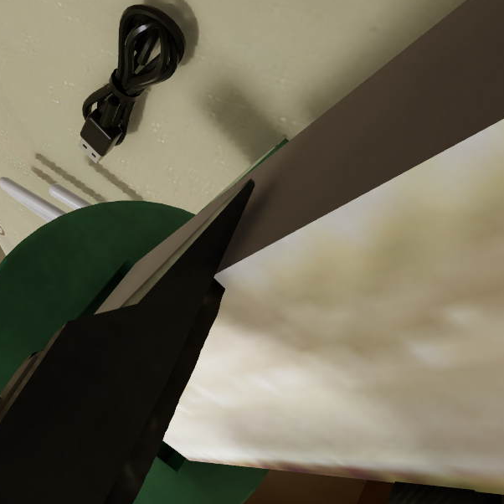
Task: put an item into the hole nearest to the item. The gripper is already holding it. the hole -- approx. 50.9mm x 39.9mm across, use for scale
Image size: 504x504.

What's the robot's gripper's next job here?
It's lined up and straight, so push it straight in.
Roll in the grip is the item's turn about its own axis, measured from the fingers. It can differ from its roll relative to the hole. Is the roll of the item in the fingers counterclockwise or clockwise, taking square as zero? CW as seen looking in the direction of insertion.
Clockwise
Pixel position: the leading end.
(161, 359)
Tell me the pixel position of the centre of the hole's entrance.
(151, 362)
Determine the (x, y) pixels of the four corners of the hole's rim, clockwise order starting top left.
(127, 259), (247, 362), (177, 472), (37, 363)
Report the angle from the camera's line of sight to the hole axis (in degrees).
20°
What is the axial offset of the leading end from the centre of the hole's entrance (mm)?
9.2 mm
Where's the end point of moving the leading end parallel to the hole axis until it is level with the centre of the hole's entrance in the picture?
(151, 362)
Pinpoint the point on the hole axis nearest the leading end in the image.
(162, 360)
